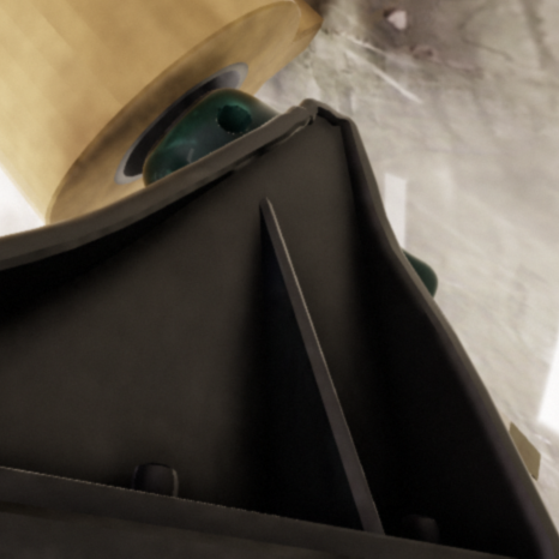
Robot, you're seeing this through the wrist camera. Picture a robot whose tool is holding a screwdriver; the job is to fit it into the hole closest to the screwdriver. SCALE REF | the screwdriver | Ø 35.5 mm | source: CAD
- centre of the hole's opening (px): (183, 124)
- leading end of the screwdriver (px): (177, 124)
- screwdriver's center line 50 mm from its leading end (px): (354, 292)
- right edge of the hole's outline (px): (240, 74)
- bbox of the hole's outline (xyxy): [123, 70, 240, 176]
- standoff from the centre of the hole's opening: 2.8 mm
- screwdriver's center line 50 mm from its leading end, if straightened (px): (343, 309)
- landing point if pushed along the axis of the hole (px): (169, 114)
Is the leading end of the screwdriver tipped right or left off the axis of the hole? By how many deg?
left, 4°
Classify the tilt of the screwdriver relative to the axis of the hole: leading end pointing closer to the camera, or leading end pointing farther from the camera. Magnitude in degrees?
closer, 5°
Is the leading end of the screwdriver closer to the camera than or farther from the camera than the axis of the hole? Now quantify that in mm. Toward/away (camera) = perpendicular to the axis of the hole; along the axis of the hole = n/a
closer, 16.0 mm
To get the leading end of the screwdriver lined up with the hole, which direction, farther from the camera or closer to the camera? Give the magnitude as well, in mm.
farther, 16.0 mm
